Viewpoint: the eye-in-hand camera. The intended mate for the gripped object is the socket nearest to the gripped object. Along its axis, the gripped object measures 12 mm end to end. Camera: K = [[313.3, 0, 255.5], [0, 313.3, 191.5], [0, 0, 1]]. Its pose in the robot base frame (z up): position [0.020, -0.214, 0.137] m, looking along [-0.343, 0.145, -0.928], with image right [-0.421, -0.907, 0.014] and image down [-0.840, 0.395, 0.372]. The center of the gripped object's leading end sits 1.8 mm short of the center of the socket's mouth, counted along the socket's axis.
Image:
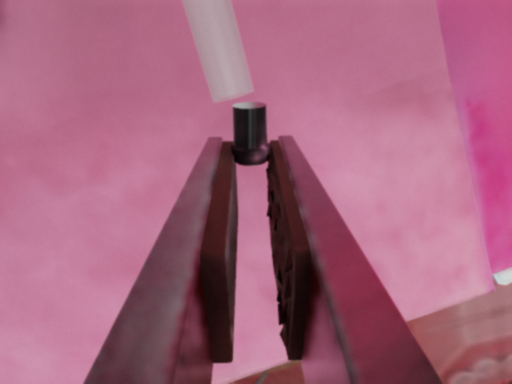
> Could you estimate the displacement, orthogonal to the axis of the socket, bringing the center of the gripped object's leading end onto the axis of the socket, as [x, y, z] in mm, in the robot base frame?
[0.8, 3.1, -7.5]
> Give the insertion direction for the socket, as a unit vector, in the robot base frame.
[0.98, -0.18, 0.03]
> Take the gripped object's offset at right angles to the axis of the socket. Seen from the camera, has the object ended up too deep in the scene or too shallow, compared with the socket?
Too shallow
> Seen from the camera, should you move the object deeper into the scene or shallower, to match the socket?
Deeper
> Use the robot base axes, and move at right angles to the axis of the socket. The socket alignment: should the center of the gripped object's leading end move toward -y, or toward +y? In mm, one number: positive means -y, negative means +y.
-3
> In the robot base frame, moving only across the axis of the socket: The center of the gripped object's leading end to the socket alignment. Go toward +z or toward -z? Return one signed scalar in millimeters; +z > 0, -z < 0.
-7
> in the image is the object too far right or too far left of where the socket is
too far right
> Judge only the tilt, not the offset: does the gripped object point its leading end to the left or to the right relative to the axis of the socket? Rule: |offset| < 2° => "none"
Right
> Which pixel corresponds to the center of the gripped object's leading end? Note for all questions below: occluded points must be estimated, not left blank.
(249, 105)
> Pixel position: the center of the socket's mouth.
(233, 96)
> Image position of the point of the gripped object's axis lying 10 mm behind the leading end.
(250, 151)
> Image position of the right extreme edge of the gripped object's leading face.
(266, 104)
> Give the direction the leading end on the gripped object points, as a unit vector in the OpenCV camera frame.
[-0.03, -0.90, -0.44]
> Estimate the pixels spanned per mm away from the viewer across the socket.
0.4
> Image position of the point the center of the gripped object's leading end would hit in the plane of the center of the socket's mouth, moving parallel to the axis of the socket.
(246, 96)
